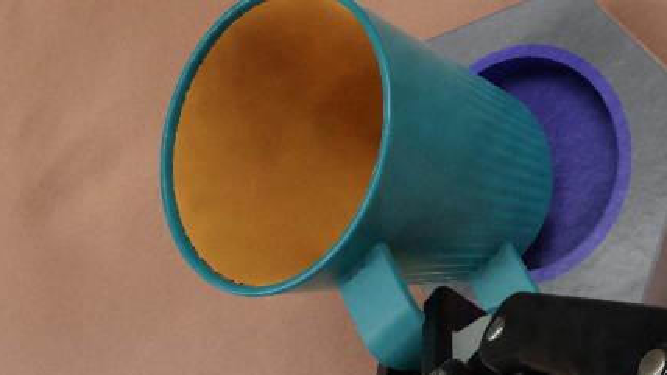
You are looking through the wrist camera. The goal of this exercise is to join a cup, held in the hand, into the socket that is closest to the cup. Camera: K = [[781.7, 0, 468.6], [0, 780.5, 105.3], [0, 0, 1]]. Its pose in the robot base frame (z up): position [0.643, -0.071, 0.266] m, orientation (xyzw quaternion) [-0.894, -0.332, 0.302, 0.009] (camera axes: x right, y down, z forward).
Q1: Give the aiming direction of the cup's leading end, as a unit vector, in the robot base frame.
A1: [-0.01, 0.00, -1.00]
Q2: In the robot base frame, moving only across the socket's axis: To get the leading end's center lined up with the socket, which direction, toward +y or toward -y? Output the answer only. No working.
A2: +y
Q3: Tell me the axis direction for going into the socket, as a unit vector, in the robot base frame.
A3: [0.00, 0.00, -1.00]
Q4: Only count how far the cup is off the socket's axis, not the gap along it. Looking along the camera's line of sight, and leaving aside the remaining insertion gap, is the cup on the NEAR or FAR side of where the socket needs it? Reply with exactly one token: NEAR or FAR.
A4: FAR
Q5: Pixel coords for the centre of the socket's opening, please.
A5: [515, 161]
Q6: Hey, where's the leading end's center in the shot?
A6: [467, 182]
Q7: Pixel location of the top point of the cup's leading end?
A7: [494, 90]
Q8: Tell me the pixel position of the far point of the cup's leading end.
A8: [395, 160]
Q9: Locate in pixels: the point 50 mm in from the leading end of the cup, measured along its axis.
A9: [380, 160]
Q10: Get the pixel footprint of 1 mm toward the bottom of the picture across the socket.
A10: 2.9
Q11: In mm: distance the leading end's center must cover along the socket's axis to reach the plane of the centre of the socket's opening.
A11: 0 mm
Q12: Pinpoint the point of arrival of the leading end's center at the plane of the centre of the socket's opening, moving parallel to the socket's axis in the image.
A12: [468, 182]
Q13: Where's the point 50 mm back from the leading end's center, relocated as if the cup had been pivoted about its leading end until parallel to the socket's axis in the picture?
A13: [379, 159]
